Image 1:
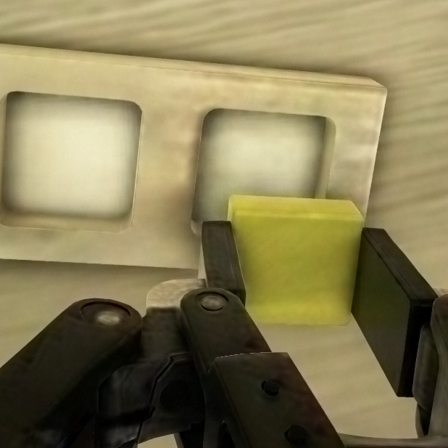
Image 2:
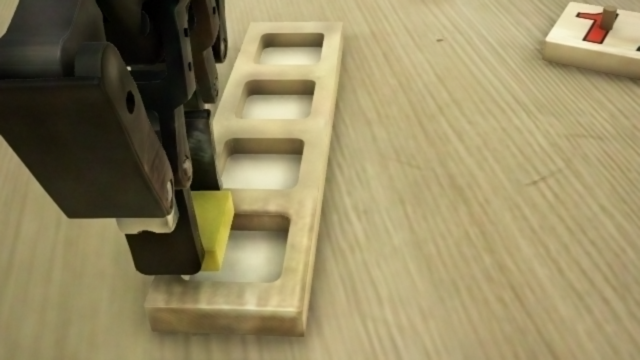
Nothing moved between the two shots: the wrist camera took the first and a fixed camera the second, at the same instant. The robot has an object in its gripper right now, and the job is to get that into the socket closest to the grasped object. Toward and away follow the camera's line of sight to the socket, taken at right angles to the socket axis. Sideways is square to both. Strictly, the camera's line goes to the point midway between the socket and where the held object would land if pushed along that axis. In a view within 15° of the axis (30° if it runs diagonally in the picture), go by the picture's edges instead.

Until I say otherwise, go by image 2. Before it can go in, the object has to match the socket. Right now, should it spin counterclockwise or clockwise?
clockwise

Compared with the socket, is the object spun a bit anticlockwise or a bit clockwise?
anticlockwise

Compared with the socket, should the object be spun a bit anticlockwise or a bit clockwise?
clockwise

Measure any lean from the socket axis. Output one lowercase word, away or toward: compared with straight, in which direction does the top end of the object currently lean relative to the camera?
away

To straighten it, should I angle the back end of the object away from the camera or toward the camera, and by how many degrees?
Toward the camera, 2 degrees

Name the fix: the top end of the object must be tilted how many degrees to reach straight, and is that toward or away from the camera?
2 degrees toward the camera

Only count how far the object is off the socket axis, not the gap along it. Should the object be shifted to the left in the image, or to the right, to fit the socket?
It should be shifted to the right.

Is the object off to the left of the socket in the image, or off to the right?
It's off to the left.
